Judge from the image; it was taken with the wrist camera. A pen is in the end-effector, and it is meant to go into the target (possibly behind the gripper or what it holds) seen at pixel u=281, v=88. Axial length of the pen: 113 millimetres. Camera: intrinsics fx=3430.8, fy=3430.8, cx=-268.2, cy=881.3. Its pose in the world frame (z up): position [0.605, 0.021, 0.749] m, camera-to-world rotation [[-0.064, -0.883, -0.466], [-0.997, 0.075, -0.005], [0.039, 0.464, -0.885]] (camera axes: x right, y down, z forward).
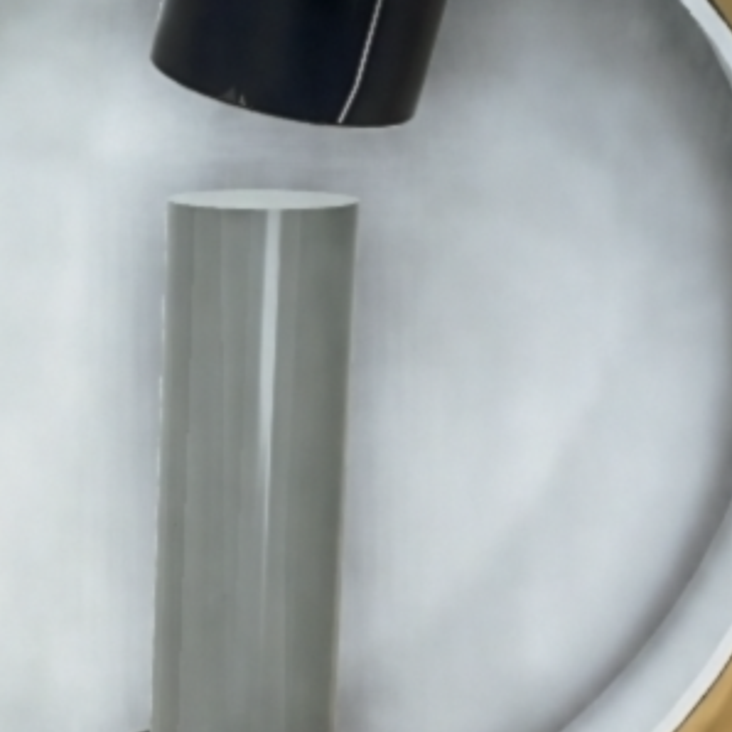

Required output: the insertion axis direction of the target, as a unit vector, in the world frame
[0.97, -0.24, 0.00]

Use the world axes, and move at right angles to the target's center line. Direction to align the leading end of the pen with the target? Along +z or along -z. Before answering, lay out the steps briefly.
Move right ≈ -0.4 mm, along [-0.23, -0.94, 0.24]
Move to the far side ≈ -1.9 mm, along [-0.06, -0.23, -0.97]
z: -0.4 × 0.24 + -1.9 × -0.97 = 1.7 mm
Answer: +z

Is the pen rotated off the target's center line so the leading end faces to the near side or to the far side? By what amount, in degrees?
Far side, 8°

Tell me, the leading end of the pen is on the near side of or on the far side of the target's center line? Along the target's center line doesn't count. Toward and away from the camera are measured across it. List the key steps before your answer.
Leading end at (262, 199), target at (281, 88)
Gap along the axis ≈ 5.6 mm
Pushed straight in, it lands at (292, 81)
Its miss has a component of 9.1 px to the far side
Scale that way ≈ 4.7 px/mm
Offset = 9.1 / 4.7 = 1.9 mm
Answer: Far side

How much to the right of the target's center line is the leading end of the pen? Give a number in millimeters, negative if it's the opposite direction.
+0.4

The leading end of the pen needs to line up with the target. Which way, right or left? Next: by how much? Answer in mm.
Left, 0.4 mm

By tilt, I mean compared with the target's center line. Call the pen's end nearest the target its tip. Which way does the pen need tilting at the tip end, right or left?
Right

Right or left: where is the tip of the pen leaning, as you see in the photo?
left

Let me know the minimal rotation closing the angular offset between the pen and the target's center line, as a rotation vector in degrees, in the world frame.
[-3, -10, -10]

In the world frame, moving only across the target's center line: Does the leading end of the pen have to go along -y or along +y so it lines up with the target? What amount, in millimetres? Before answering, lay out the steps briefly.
Move right ≈ -0.4 mm, along [-0.23, -0.94, 0.24]
Move to the far side ≈ -1.9 mm, along [-0.06, -0.23, -0.97]
y: -0.4 × -0.94 + -1.9 × -0.23 = 0.8 mm
Answer: +y, 0.8 mm
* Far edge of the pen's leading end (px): (267, 189)
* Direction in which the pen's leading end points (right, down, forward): [-0.01, -0.96, -0.29]
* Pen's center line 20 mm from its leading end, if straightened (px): (164, 591)
